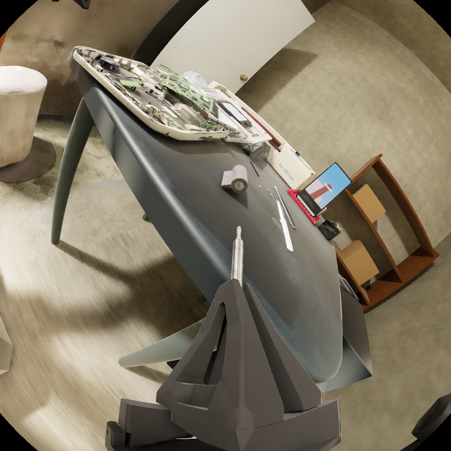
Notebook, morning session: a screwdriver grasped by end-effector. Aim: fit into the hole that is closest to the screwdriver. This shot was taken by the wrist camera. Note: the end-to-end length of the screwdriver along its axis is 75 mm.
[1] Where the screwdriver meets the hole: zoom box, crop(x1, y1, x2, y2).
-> crop(200, 140, 330, 270)
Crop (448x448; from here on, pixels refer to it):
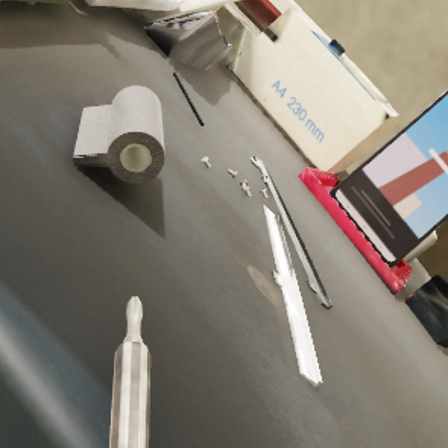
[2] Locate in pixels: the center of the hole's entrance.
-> (135, 158)
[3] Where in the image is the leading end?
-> (134, 297)
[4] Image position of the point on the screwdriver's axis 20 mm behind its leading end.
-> (132, 374)
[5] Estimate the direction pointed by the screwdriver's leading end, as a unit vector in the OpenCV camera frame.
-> [0.07, -0.74, 0.67]
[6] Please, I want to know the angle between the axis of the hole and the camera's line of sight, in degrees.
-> 23.9
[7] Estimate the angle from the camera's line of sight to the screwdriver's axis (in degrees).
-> 47.7
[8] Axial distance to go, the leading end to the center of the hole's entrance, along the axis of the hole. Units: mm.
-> 87 mm
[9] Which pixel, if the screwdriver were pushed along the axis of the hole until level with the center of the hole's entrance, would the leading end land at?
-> (136, 139)
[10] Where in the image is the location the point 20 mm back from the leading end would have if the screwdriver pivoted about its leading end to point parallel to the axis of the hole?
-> (133, 359)
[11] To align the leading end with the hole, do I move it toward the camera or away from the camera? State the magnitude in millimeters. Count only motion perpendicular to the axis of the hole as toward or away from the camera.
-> 6 mm away
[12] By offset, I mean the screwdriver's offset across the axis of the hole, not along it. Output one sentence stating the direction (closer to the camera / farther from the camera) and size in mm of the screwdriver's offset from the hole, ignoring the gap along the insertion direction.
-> The screwdriver is 6 mm closer to the camera.
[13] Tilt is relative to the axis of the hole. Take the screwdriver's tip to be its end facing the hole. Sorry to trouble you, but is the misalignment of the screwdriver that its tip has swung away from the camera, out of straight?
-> No
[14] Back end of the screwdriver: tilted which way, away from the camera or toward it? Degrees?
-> Away from the camera, 12.3°
